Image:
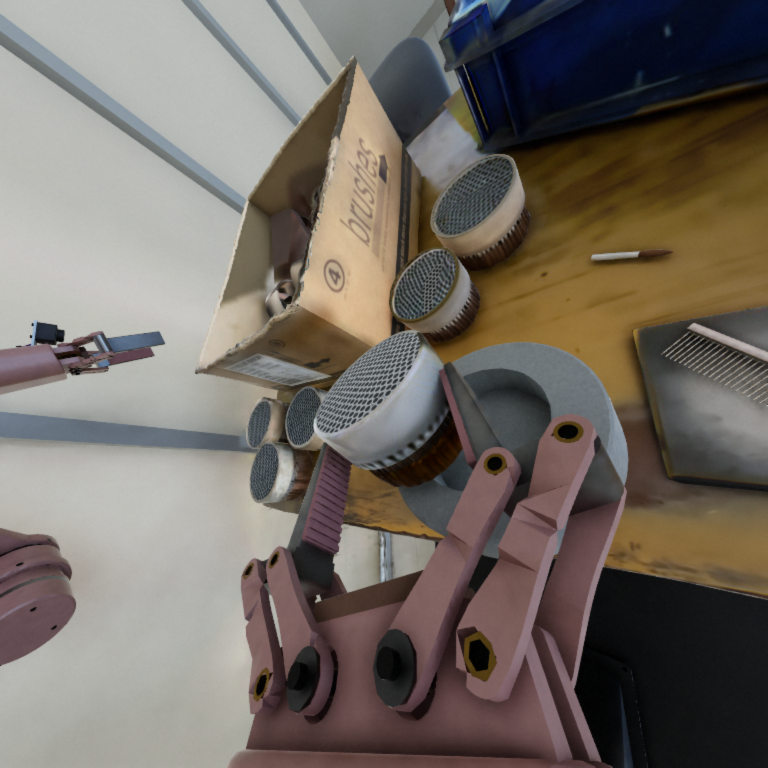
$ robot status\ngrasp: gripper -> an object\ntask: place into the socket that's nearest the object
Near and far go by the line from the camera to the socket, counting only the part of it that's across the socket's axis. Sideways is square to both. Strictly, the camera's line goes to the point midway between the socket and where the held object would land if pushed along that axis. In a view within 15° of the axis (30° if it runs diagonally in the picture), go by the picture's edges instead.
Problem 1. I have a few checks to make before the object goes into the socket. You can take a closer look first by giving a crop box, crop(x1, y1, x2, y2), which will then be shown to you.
crop(320, 320, 660, 660)
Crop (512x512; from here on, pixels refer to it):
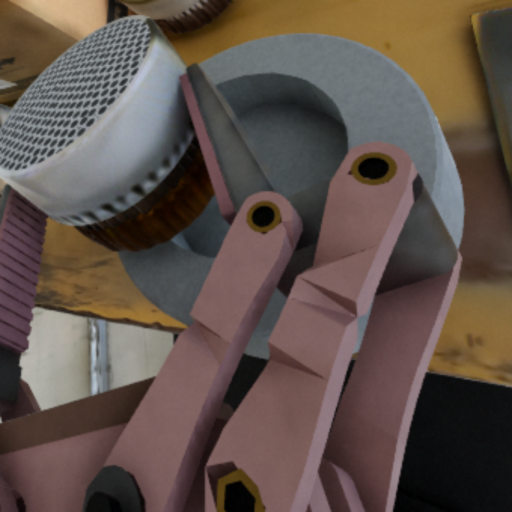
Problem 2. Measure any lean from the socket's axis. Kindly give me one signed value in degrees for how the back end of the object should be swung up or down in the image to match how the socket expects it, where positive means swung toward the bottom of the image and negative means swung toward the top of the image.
+5°
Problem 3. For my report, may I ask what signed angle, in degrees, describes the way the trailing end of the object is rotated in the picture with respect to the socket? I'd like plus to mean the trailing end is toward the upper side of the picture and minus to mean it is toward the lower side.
+5°
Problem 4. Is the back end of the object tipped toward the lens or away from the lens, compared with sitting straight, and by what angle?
Away from the lens, 5°
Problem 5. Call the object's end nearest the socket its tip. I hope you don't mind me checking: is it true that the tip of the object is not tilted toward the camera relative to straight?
No
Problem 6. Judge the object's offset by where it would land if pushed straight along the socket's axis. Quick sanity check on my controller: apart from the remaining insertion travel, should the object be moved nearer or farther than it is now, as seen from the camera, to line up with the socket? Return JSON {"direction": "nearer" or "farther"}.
{"direction": "nearer"}
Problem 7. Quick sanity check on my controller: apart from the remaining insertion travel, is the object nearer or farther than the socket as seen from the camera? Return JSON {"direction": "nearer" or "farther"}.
{"direction": "farther"}
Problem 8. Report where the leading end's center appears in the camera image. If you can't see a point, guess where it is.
(150, 173)
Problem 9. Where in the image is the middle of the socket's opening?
(230, 154)
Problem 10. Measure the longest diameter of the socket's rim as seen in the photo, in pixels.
214
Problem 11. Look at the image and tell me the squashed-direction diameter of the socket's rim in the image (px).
171
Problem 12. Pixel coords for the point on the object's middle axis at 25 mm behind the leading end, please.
(116, 138)
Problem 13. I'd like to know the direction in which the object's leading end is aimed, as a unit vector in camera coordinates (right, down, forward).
[0.63, 0.67, 0.40]
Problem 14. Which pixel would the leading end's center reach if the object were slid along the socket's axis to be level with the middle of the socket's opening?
(157, 178)
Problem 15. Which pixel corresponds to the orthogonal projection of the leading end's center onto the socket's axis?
(224, 148)
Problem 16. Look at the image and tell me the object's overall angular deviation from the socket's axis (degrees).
7
